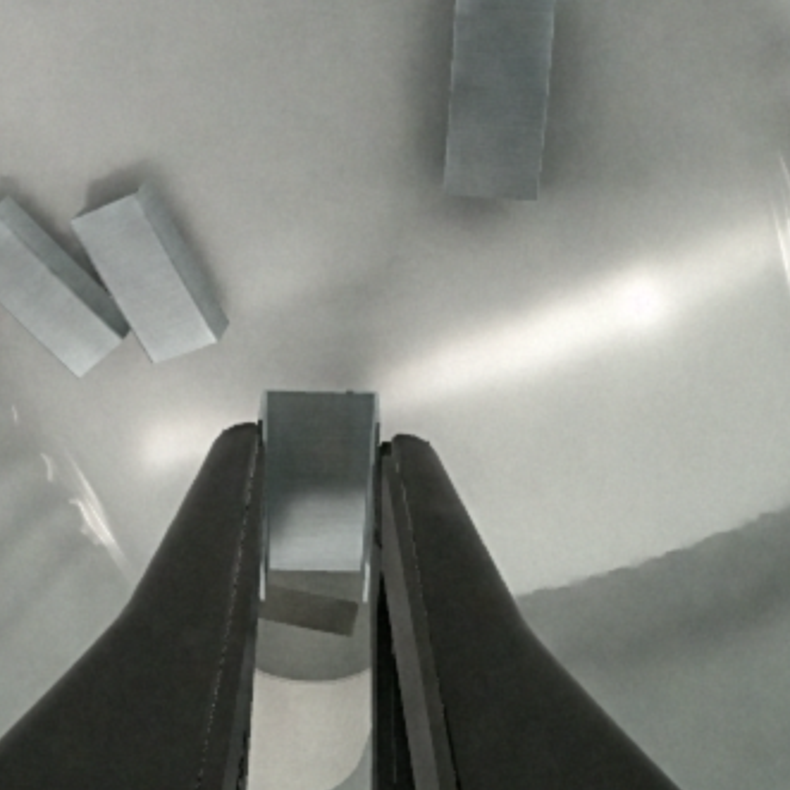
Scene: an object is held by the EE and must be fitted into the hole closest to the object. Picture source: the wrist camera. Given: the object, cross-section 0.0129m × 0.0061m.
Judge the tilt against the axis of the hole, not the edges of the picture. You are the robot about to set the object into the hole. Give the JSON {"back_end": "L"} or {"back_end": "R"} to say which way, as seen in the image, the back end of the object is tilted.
{"back_end": "L"}
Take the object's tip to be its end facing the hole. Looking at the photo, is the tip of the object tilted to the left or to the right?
To the right.
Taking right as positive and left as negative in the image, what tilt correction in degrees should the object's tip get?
-6°
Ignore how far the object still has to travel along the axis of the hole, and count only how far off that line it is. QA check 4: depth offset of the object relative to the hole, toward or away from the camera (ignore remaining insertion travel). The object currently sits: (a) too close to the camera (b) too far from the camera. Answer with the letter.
a
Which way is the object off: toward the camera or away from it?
Toward the camera, 2.0 mm.
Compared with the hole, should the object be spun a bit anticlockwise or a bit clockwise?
clockwise
